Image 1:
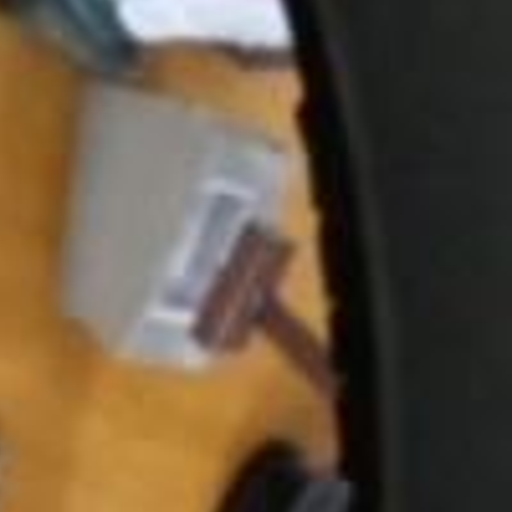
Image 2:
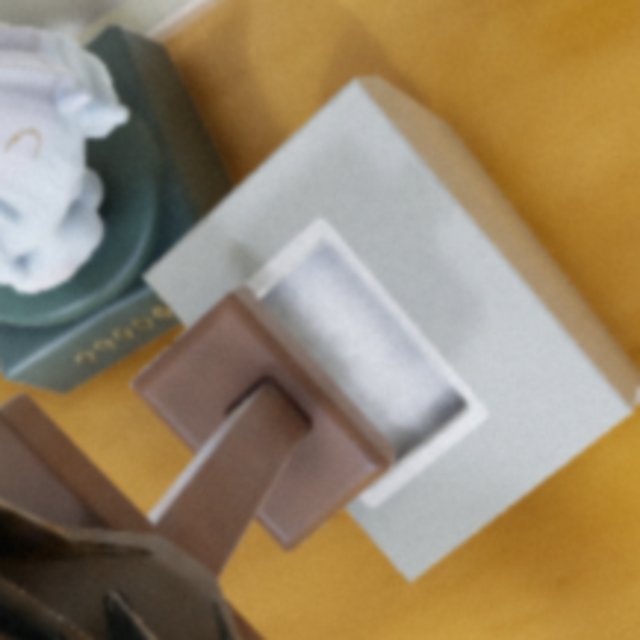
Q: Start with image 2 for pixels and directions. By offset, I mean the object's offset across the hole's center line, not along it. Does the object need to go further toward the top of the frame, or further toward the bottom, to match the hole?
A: Further toward the top
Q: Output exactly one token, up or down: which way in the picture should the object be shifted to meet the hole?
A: up
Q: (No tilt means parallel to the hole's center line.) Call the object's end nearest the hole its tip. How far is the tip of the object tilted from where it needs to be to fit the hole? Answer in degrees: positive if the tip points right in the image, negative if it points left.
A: -5°
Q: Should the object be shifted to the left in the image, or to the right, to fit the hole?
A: It should be shifted to the right.
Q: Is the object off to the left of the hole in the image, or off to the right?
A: It's off to the left.
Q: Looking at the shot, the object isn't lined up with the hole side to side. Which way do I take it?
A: Right
